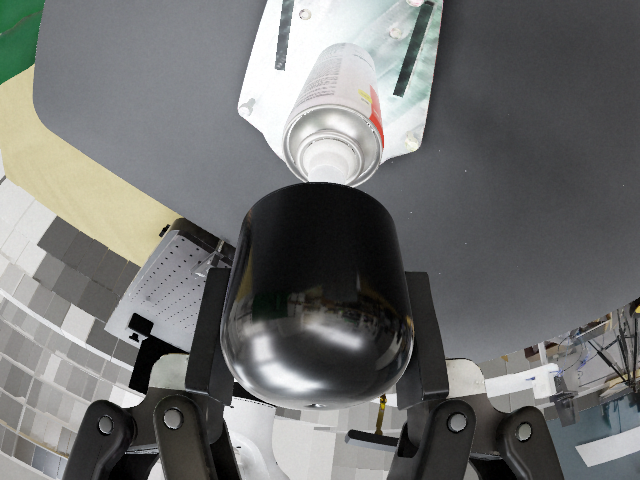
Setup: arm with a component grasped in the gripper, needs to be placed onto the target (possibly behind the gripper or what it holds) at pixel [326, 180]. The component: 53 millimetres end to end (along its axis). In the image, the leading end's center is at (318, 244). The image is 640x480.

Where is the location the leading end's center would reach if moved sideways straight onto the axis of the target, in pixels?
(315, 248)

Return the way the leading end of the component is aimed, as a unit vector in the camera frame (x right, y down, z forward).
[0.01, -0.74, 0.67]

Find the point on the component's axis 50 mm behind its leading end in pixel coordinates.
(316, 395)

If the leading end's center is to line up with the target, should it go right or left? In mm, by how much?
Left, 0.6 mm

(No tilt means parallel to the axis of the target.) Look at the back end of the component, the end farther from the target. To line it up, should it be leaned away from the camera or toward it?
Away

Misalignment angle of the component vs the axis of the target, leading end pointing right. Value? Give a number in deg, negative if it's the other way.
-6.0

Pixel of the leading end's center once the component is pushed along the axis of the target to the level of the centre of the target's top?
(328, 176)

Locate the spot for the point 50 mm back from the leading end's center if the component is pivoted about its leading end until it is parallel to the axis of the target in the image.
(295, 395)

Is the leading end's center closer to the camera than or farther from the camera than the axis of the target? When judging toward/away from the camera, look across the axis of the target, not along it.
Closer

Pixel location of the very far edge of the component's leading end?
(311, 286)

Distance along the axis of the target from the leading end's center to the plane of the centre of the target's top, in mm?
37.7 mm

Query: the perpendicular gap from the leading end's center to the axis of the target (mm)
2.7 mm
